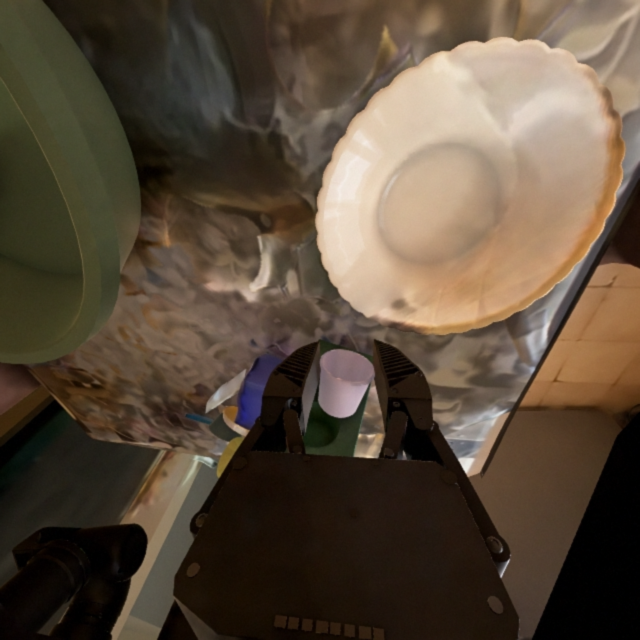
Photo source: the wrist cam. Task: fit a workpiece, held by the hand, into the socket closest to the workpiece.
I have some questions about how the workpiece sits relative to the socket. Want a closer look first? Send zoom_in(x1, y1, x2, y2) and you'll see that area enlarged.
zoom_in(270, 330, 430, 490)
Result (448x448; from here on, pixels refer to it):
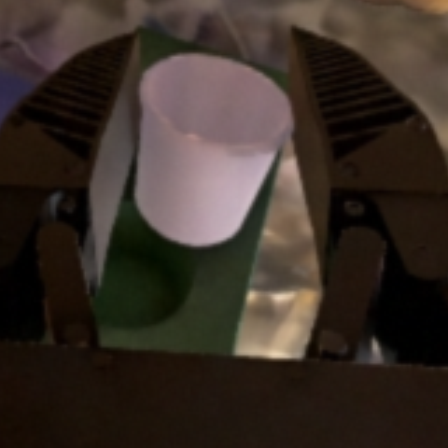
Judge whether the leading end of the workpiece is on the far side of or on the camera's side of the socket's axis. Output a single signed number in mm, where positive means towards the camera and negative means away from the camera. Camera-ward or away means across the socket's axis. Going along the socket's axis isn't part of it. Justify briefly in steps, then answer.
Leading end at [187, 207], socket at [124, 260]
Gap along the axis ≈ 4.0 mm
Pushed straight in, it lands at [185, 216]
Its miss has a component of 58.3 px away from the camera
Scale that way ≈ 3.16 px/mm
Offset = 58.3 / 3.16 = 18.4 mm
Final answer: -18.4
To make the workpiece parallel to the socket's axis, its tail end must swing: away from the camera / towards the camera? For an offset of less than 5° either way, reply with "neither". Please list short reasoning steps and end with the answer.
If it were straight, the workpiece would be seen about 38° from end-on
It's seen about 48° from end-on
Its tail end leans 48 - 38 = 10° away from the camera, so its leading end points towards the camera
Final answer: towards
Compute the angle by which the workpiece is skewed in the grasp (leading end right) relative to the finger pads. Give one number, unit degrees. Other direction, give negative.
-14
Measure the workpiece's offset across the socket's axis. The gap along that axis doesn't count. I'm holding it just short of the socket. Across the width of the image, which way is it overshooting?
To the right.
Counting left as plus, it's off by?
-13.3 mm
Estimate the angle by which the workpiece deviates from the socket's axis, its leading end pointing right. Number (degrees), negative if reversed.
-1
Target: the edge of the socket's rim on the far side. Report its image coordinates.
[140, 202]
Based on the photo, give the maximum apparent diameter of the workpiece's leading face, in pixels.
108
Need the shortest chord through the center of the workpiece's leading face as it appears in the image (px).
74
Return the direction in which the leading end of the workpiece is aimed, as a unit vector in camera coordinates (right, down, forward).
[-0.18, 0.88, 0.44]
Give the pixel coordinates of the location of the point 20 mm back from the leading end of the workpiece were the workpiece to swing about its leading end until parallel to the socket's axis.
[200, 160]
